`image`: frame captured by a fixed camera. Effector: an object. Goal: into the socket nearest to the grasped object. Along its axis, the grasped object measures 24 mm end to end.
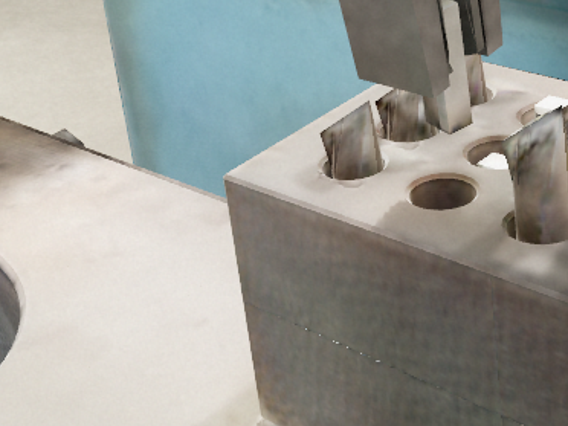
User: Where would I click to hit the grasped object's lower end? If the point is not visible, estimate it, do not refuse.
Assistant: (448, 123)
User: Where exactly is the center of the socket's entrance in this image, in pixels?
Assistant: (442, 191)
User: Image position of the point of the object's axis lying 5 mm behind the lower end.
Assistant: (444, 99)
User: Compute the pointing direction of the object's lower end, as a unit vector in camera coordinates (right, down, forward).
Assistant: [0.21, 0.86, 0.46]
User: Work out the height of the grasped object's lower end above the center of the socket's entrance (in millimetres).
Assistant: 12 mm
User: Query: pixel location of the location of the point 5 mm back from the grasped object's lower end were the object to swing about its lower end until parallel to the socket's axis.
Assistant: (445, 98)
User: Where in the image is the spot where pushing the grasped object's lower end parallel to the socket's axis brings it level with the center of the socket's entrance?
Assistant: (453, 185)
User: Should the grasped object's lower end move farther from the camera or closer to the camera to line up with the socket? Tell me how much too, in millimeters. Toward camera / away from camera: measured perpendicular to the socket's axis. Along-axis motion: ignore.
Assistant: closer, 2 mm
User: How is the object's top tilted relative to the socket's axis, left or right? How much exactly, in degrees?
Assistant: left, 2°
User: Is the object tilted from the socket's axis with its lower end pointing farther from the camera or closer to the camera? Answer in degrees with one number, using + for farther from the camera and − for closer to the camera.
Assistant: +6
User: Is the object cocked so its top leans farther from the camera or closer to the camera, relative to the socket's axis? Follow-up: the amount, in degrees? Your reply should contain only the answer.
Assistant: closer, 6°
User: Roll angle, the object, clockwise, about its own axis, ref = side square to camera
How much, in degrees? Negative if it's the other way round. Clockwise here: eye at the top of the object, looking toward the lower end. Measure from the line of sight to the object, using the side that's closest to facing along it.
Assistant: -35
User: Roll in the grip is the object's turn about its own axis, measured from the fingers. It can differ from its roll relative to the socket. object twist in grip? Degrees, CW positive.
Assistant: +15°
